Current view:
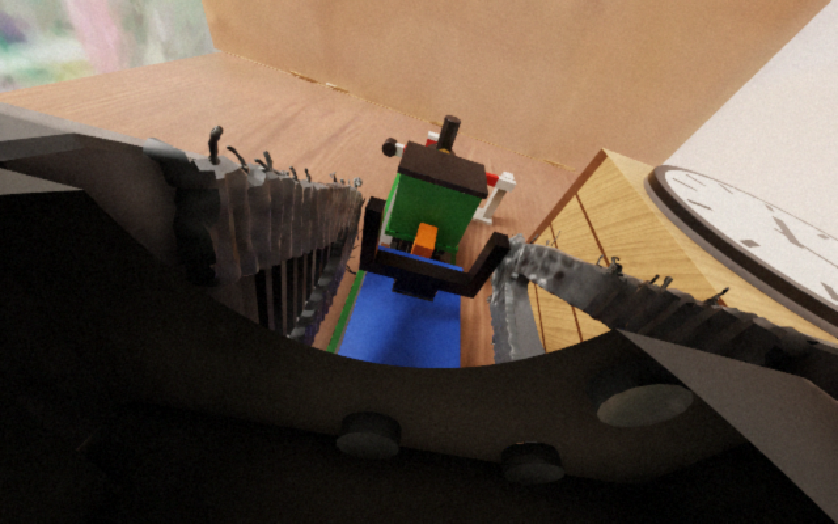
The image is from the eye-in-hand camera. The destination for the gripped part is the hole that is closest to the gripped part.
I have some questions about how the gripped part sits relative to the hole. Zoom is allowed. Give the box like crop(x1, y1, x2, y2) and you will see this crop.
crop(310, 190, 480, 360)
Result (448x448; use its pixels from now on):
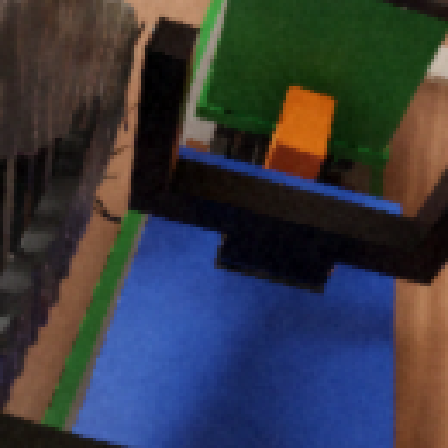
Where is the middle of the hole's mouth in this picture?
(272, 258)
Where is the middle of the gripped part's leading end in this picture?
(272, 261)
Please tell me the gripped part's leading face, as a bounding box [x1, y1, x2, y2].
[218, 232, 324, 289]
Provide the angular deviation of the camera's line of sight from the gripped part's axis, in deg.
37 degrees
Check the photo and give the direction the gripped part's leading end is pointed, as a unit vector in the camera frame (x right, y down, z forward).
[-0.24, 0.64, 0.72]
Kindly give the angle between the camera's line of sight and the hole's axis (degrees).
37 degrees
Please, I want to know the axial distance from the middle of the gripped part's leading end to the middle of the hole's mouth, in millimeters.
15 mm
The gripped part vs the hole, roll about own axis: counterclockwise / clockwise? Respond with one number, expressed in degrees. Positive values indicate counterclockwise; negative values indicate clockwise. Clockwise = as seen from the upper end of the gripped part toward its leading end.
0
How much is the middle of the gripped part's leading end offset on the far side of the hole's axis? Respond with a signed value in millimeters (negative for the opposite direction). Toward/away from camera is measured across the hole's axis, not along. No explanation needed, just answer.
-12
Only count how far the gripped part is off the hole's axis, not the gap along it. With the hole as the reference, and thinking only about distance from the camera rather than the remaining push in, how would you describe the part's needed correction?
Further from the camera
